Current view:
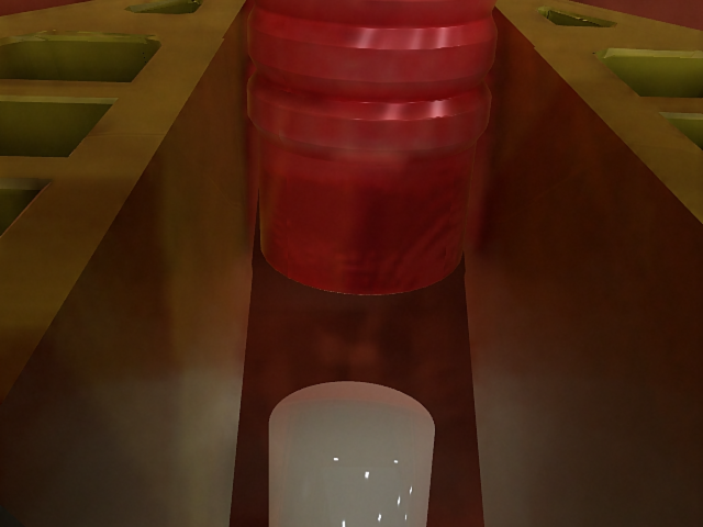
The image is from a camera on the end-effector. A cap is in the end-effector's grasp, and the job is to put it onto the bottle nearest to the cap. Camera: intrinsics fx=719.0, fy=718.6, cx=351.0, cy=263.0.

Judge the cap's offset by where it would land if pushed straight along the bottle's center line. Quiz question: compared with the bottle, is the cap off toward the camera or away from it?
Away from it
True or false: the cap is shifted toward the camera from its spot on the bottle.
False
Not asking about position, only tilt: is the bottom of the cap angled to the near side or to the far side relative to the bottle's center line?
Far side
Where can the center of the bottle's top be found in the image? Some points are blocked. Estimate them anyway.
(352, 421)
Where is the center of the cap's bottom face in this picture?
(361, 248)
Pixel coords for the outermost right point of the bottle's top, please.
(435, 425)
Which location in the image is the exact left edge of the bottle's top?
(268, 417)
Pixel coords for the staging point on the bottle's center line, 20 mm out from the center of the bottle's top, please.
(359, 252)
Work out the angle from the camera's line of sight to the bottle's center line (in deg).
57.1 deg
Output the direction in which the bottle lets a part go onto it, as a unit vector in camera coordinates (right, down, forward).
[-0.04, 0.94, 0.35]
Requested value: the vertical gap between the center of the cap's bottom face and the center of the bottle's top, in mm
20 mm
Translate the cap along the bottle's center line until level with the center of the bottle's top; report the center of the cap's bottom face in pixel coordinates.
(353, 412)
